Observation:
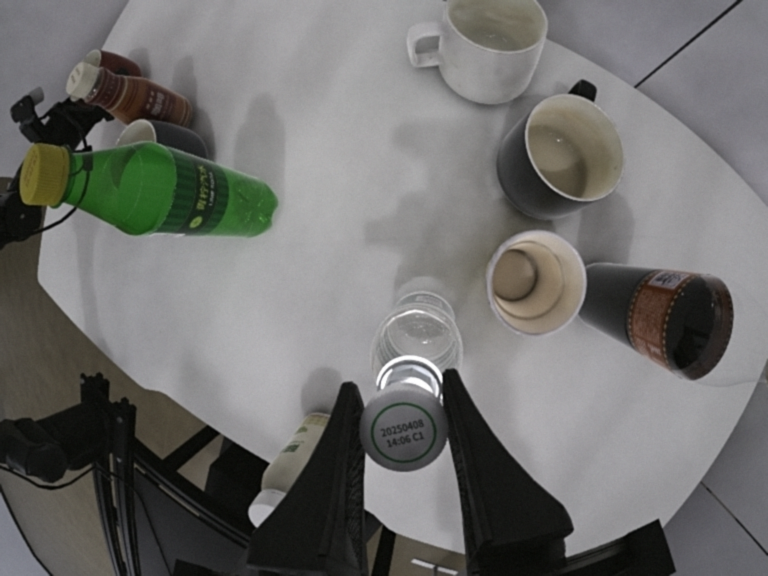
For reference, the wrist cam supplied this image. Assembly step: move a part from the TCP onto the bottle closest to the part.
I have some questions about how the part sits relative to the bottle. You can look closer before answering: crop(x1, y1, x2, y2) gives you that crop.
crop(310, 310, 470, 470)
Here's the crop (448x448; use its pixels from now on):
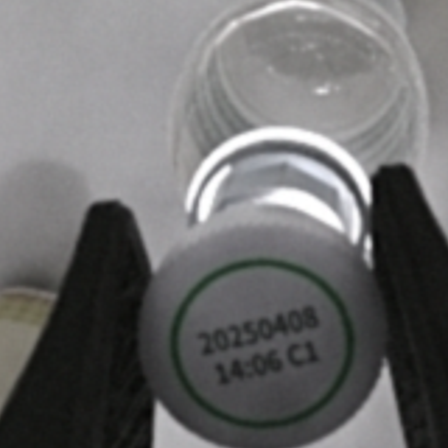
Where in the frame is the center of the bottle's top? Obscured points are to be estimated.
(272,260)
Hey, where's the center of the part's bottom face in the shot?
(264,313)
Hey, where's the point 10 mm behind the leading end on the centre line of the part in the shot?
(262,335)
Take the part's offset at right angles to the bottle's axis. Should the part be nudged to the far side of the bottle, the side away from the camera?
Yes
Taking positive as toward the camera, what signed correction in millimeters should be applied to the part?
-3.4 mm
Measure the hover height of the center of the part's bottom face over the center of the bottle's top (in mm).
23.6
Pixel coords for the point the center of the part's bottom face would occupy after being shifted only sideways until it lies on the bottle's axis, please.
(257,333)
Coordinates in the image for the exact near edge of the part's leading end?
(284,203)
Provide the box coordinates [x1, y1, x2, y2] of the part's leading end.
[149, 201, 379, 417]
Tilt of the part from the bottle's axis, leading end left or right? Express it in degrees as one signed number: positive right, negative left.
-2
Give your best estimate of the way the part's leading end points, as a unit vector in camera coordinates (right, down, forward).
[0.08, 0.11, 0.99]
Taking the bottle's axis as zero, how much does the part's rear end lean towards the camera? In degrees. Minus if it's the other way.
13
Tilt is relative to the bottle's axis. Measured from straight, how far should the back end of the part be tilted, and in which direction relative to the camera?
13°, away from the camera
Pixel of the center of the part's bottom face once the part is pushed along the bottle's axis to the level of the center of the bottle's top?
(277,241)
